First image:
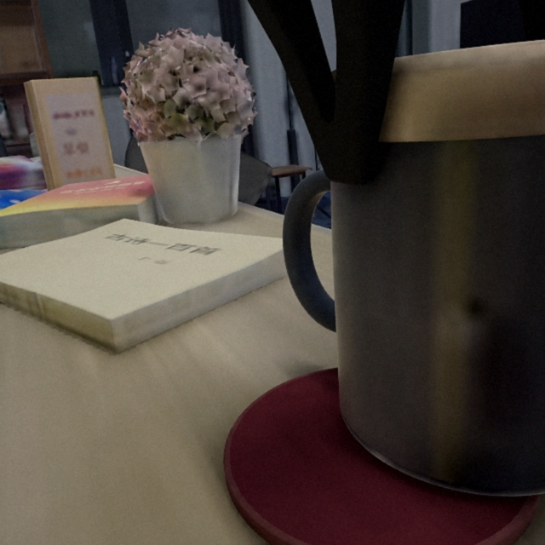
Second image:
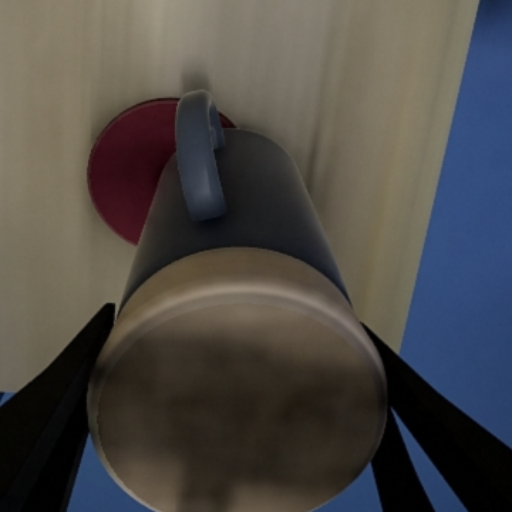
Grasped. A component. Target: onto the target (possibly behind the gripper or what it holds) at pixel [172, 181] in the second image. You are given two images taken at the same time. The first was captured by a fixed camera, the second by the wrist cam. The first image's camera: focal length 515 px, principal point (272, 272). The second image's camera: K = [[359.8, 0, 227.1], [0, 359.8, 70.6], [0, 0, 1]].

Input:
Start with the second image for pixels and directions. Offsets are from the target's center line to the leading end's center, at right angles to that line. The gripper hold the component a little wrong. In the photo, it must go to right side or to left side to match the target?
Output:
Left side

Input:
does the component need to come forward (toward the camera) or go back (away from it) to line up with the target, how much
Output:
forward, 5.0 mm

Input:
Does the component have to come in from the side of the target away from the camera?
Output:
Yes

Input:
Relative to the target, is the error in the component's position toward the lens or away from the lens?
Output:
Away from the lens
